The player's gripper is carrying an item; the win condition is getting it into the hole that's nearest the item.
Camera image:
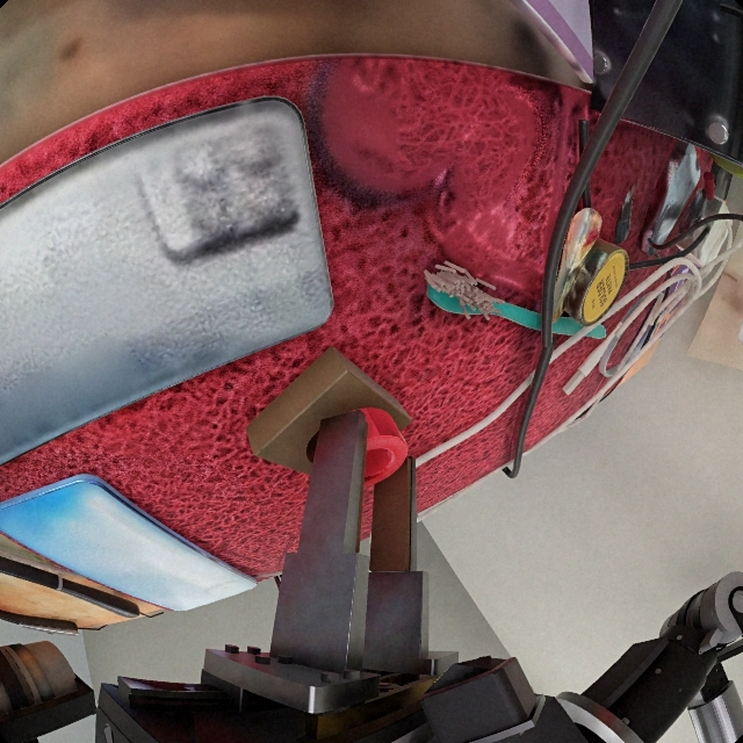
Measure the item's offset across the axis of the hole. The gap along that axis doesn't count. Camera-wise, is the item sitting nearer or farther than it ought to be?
nearer

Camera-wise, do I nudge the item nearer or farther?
farther

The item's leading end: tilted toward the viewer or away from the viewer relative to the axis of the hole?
away

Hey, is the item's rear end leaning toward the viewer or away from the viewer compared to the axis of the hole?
toward

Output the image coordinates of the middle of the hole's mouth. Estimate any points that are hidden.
(343, 442)

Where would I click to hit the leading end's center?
(356, 435)

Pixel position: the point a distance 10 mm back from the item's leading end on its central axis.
(365, 454)

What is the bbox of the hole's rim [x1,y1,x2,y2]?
[306, 413, 378, 466]

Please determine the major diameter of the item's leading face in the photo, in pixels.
78

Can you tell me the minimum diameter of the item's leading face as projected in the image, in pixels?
47

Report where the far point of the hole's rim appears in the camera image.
(353, 459)

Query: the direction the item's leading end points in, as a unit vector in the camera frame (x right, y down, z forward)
[-0.36, -0.61, 0.71]

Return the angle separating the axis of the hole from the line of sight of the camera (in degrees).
56.3

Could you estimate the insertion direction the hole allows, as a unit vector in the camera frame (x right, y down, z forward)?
[-0.44, -0.61, 0.66]

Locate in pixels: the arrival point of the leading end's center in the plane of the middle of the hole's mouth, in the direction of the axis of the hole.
(355, 432)

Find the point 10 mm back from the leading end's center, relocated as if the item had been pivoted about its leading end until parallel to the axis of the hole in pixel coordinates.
(367, 453)
